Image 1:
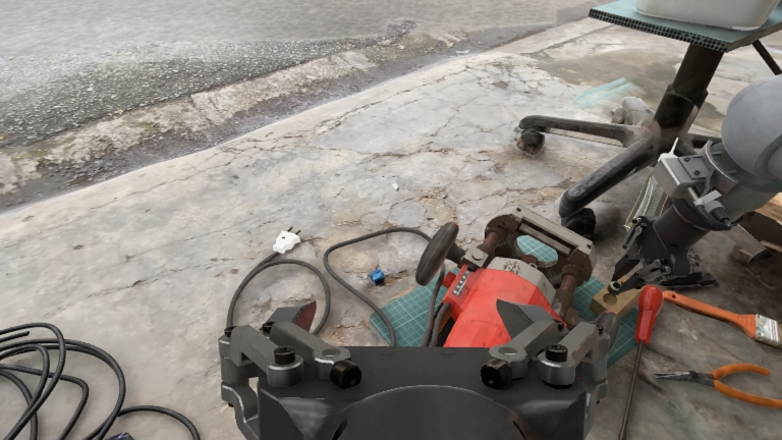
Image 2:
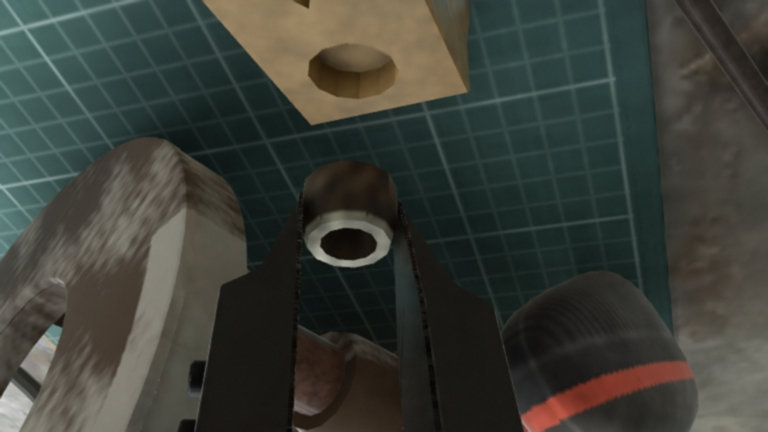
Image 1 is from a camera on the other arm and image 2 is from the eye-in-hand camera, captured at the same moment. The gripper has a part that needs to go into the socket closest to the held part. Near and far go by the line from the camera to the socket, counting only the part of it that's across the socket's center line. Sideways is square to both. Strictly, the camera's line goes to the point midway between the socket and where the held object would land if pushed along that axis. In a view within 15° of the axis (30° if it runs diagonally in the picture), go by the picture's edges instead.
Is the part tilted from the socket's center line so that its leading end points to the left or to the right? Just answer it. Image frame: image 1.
left
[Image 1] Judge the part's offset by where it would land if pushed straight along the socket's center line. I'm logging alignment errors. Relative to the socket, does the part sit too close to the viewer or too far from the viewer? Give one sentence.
It sits too far from the viewer.
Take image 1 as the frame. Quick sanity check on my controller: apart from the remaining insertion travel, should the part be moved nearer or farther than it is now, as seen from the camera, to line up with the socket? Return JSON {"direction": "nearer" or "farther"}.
{"direction": "nearer"}
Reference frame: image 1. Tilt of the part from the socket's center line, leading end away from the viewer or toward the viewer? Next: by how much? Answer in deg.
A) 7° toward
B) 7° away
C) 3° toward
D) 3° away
A
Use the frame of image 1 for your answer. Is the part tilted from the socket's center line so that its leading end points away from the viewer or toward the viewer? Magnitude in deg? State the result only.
7° toward
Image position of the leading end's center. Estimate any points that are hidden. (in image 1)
(613, 289)
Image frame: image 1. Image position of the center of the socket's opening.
(609, 298)
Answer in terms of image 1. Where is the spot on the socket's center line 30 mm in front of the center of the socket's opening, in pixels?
(611, 290)
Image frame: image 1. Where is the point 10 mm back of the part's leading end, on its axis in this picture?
(616, 286)
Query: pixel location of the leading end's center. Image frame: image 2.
(349, 191)
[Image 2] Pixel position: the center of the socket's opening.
(353, 72)
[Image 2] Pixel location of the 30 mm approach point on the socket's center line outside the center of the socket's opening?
(349, 192)
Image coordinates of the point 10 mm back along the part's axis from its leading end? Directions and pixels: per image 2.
(349, 231)
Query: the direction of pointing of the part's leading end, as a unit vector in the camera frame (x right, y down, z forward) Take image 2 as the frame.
[-0.01, -0.80, 0.60]
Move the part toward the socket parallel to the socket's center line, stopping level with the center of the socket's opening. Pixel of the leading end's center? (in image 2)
(353, 64)
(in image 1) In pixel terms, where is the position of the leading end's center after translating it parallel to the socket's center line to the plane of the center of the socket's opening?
(611, 298)
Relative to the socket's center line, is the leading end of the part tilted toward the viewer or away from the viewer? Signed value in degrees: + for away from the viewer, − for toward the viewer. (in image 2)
12
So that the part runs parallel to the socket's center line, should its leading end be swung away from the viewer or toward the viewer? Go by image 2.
toward
